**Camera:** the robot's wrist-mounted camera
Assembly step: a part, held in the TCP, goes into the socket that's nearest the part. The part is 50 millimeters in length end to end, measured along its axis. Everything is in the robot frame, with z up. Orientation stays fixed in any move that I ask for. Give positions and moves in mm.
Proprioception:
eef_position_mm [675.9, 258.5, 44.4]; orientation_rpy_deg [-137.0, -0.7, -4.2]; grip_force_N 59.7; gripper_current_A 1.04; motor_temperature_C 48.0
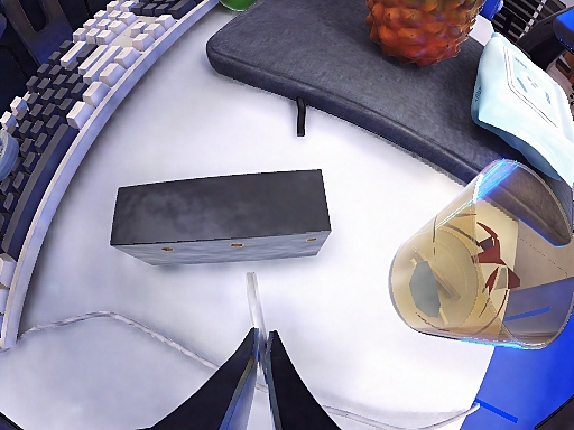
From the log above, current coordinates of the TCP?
[675.9, 258.5, 44.4]
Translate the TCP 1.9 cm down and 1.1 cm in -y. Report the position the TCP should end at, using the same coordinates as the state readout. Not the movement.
[675.9, 247.5, 25.4]
